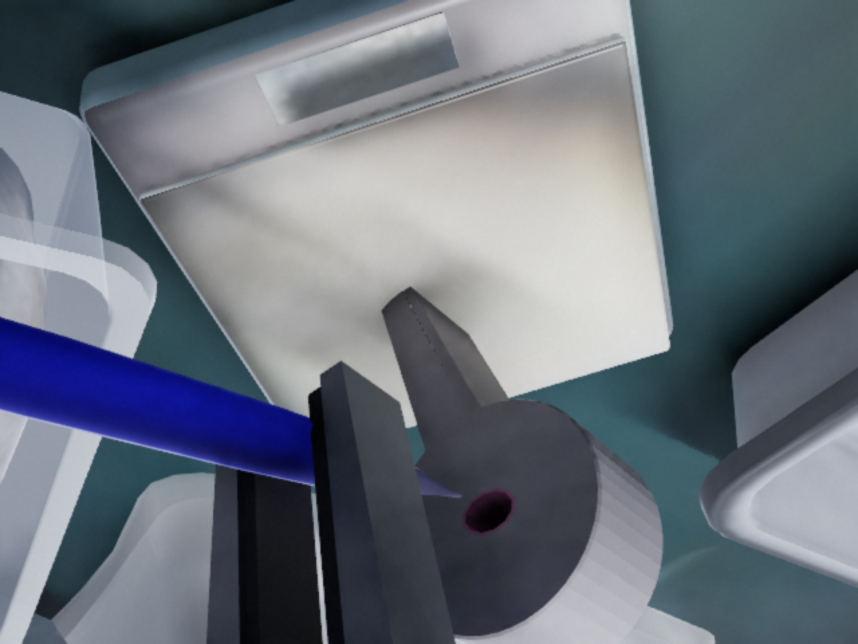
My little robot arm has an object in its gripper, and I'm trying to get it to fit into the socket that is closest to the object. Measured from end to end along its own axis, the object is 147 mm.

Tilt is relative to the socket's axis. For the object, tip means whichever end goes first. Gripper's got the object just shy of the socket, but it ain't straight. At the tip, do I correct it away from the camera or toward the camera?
Toward

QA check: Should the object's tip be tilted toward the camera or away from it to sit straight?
The tip should be tilted 11° toward the camera.

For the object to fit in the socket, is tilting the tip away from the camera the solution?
No

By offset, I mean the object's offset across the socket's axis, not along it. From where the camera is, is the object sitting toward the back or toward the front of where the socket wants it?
front

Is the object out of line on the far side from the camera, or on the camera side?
On the camera side, 3.1 mm.

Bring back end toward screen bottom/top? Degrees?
Toward screen top, 9°

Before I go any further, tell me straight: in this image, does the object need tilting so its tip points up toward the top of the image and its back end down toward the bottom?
No

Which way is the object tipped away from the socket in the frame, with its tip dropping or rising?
rising
